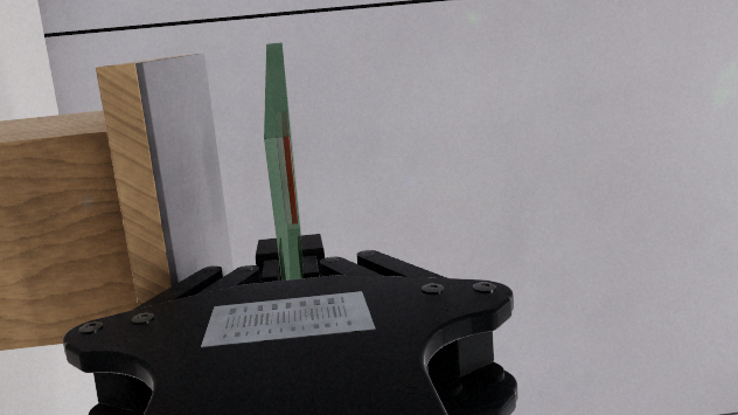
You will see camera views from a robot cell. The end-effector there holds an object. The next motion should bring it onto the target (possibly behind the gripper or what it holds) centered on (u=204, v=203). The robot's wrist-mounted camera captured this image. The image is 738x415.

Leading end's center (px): (279, 199)
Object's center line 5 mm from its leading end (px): (292, 198)
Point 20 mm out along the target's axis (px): (256, 197)
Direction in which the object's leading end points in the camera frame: [-1.00, 0.10, -0.01]
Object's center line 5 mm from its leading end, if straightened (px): (292, 198)
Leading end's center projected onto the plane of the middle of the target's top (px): (204, 207)

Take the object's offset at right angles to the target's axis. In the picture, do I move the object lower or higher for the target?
Move it higher in the picture.

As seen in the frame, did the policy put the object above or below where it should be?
Below

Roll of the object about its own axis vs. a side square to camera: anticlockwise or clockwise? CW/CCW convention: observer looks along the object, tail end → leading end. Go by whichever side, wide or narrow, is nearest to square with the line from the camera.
Anticlockwise

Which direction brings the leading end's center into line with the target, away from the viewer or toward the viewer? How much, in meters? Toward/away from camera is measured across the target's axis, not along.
Unclear from this view: probably between 0.002 m toward and 0.010 m away. A closer look or another angle would help.

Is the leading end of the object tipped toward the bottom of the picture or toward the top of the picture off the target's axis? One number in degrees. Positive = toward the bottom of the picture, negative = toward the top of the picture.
0

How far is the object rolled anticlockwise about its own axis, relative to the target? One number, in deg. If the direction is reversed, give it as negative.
13
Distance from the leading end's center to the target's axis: 0.002 m
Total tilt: 1 degree
